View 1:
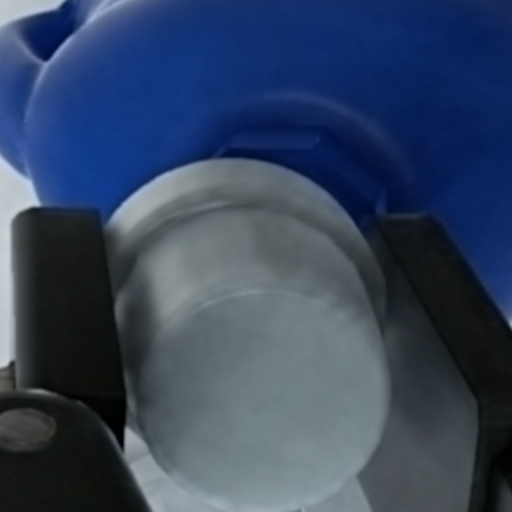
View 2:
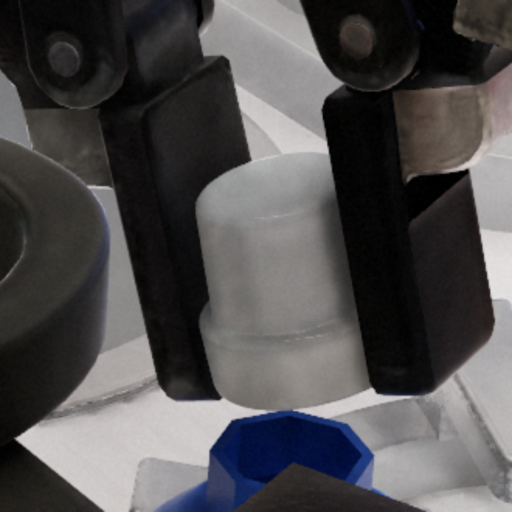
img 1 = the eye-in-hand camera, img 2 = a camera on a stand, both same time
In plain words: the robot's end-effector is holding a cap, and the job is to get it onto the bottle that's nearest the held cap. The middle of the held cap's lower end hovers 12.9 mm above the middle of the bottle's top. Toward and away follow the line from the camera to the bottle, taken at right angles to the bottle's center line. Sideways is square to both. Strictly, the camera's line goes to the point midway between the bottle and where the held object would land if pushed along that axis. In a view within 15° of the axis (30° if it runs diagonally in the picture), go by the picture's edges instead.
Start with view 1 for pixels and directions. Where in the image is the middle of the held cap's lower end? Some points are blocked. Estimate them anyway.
[227, 297]
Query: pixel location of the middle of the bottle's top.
[274, 245]
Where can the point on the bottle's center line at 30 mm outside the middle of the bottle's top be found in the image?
[217, 366]
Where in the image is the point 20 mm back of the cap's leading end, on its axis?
[257, 382]
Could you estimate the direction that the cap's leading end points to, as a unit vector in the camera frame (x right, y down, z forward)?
[0.04, -0.24, 0.97]
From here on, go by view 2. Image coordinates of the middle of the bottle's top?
[291, 452]
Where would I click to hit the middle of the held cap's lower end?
[316, 362]
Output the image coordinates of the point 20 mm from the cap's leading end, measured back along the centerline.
[281, 212]
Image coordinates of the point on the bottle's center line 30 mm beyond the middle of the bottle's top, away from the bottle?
[306, 234]
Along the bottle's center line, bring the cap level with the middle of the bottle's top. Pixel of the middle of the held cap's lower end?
[310, 454]
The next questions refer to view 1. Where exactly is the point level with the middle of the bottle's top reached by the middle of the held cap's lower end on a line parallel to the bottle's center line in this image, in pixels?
[250, 250]
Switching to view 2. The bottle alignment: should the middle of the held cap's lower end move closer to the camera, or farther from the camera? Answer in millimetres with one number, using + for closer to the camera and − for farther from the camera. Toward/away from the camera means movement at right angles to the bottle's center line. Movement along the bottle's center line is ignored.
-0.2
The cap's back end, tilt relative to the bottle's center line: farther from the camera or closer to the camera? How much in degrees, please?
farther, 5°
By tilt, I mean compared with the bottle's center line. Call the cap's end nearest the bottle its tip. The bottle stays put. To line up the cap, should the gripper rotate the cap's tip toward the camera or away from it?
Rotate the tip 5° away from the camera.
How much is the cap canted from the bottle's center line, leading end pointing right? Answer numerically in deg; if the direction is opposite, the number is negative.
15
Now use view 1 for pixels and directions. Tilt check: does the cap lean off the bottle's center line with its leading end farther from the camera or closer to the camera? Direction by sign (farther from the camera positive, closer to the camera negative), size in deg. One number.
8
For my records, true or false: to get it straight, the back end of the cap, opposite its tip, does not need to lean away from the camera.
False
